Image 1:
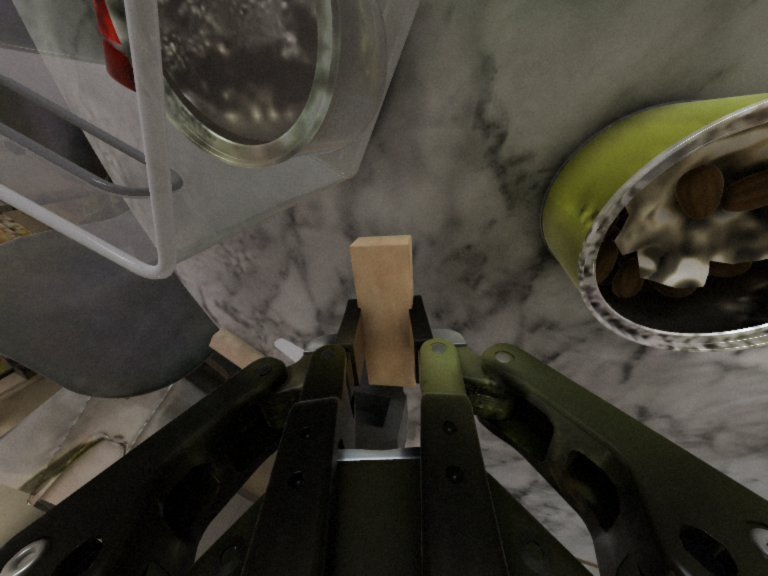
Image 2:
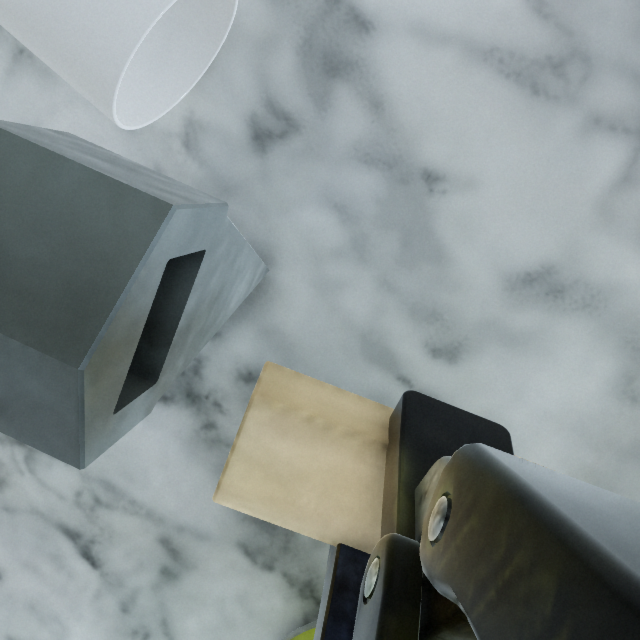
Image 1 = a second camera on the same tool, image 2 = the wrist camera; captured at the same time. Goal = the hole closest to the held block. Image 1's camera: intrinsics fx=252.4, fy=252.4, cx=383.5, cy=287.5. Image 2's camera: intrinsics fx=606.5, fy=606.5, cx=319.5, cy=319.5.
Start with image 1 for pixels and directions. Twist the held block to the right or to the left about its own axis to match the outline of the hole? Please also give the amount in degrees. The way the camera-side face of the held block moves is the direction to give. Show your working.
Across its leading end, its midline runs from (371,374) to (416,377)
Matched to the hole, that would run from (372,373) to (415,379)
So it's rolled about 7° to the right
Answer: Left, 7°
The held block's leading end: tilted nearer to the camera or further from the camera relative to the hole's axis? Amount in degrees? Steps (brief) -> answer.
If it were straight, the held block would be seen about 40° from end-on
It's seen about 46° from end-on
Its back end leans 46 - 40 = 6° further from the camera, so its leading end points nearer to the camera
Answer: Nearer, 6°
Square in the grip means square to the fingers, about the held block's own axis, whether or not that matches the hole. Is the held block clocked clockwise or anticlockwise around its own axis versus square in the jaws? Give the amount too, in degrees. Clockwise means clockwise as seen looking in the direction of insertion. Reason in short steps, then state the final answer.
Across its leading end, its midline runs from (371,374) to (416,377)
Square in the fingers, that would run from (371,377) to (416,374)
So it's rolled about 8° clockwise
Answer: Clockwise, 8°
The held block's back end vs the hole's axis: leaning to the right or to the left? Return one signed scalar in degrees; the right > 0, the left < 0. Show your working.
Leading end at (393,376)
50 mm back along its center line: (386,294)
If it were straight, that would be at (386,300)
The difference has a component of 2.0 px to the right
At about 2.19 px/mm, that's 2.0 / 2.19 = 0.9 mm
Its back end leans asin(0.9 / 50) = 1° that way, so its leading end points to the left
Answer: 1
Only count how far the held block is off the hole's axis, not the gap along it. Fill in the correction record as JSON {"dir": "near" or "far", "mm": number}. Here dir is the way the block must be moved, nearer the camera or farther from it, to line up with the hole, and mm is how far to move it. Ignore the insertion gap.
{"dir": "near", "mm": 3.2}
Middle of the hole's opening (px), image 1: (363,407)
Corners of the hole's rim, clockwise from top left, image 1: (347,389), (391,398), (382,427), (335,417)
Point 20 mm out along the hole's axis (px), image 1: (358,384)
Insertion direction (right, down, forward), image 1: [0.09, 0.85, 0.51]
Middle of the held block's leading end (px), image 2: (238,428)
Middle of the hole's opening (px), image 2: (161,328)
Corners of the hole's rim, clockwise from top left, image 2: (168,259), (206,249), (156,383), (111,416)
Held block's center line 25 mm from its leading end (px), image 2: (360,474)
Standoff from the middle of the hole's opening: 17.5 mm
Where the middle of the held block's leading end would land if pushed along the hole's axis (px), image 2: (156,390)
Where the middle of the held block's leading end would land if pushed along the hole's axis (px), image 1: (395,396)
